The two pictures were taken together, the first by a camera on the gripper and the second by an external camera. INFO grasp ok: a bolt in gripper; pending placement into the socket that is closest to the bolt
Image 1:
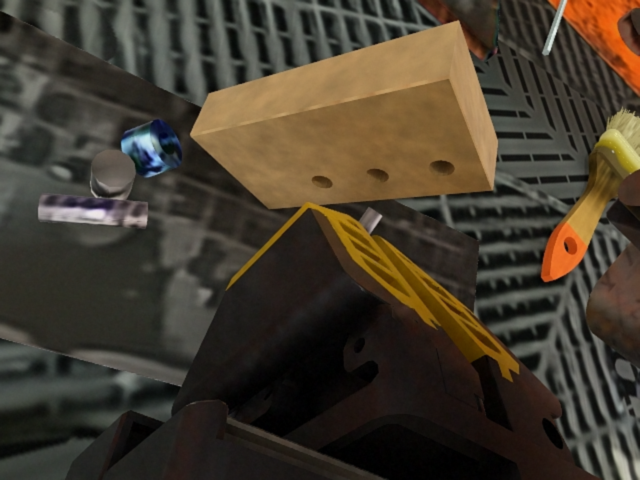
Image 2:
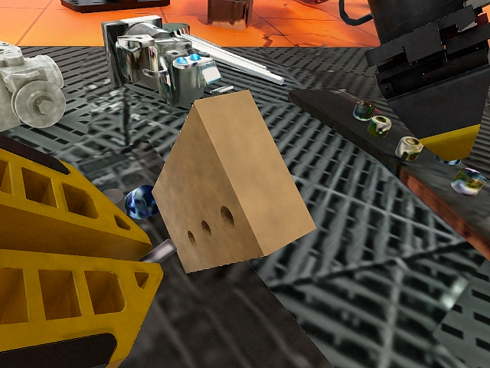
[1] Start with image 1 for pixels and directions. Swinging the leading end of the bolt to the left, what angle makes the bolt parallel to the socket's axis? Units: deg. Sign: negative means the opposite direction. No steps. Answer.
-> 21.3
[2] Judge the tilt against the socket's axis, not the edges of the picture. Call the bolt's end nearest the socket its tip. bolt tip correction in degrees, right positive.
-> -21.3
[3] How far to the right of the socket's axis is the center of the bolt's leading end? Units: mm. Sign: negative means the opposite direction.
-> 2.1
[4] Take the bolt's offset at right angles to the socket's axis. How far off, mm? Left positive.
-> -2.1 mm
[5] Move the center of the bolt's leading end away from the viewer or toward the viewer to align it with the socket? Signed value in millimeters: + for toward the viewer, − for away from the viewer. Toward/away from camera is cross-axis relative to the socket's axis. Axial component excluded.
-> -1.3
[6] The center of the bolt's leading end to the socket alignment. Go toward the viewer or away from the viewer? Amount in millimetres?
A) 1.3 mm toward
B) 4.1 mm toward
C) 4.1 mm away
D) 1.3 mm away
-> D
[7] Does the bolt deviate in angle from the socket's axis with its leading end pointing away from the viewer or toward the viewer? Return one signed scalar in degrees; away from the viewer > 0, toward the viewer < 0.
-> -27.6
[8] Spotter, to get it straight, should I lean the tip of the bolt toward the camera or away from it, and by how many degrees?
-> Away from the camera, 27.6°
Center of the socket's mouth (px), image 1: (377, 175)
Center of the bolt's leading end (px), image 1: (375, 211)
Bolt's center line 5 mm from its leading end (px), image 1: (366, 224)
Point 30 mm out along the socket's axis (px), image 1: (357, 257)
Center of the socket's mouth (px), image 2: (206, 230)
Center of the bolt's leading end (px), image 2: (172, 244)
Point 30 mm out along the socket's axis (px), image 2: (123, 266)
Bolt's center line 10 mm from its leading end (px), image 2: (148, 262)
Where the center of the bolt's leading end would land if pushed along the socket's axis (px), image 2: (208, 228)
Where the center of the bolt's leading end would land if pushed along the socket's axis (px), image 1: (383, 174)
